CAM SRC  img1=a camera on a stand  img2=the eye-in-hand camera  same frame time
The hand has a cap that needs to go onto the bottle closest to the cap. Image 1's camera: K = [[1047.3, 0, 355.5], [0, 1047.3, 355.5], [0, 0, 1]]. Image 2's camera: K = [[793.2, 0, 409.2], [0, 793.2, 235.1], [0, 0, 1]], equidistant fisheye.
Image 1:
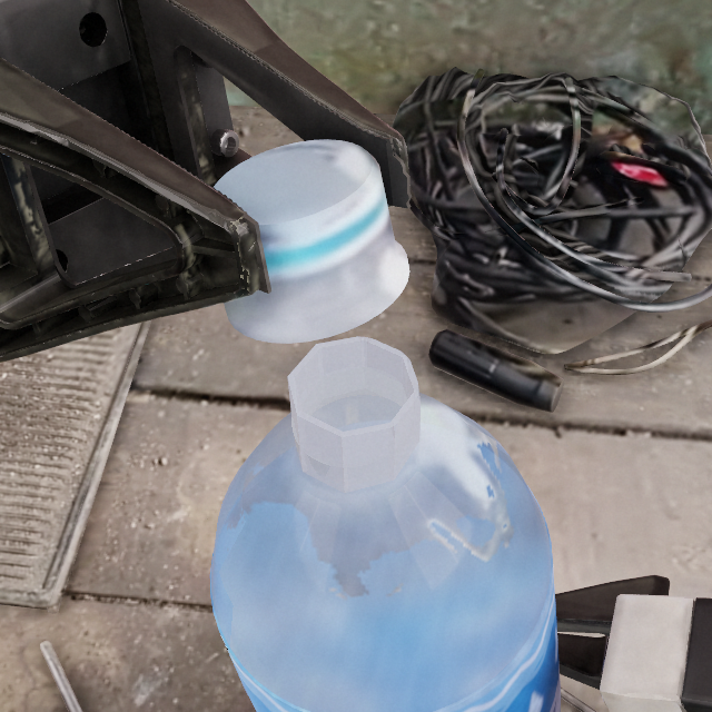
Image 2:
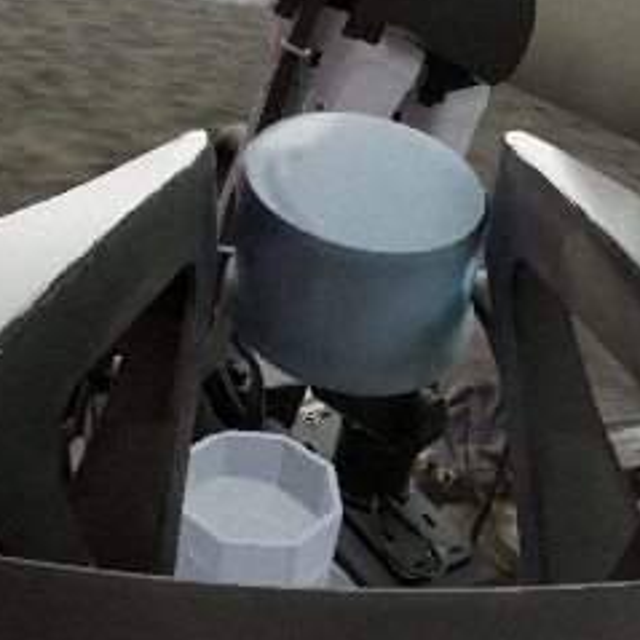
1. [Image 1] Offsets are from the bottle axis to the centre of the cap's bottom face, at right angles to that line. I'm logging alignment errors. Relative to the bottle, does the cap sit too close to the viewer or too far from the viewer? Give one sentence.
It sits too close to the viewer.
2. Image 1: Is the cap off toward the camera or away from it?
toward
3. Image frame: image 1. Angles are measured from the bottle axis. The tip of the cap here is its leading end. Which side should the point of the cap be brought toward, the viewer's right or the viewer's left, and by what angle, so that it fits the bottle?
The viewer's left, 10°
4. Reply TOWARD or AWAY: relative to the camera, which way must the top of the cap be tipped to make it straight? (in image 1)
TOWARD
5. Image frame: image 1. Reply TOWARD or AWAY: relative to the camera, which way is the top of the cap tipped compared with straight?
AWAY
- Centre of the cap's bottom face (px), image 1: [317, 286]
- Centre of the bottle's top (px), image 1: [352, 384]
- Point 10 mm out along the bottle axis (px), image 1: [351, 352]
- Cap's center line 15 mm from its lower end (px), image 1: [297, 215]
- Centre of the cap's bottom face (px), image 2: [349, 300]
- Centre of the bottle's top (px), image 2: [258, 483]
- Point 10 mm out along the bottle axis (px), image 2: [265, 435]
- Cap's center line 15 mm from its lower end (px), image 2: [368, 213]
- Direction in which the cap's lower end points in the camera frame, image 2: [-0.20, 0.77, 0.60]
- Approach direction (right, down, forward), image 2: [-0.21, 0.90, 0.37]
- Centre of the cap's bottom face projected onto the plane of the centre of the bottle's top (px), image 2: [309, 494]
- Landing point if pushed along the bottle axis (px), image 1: [324, 406]
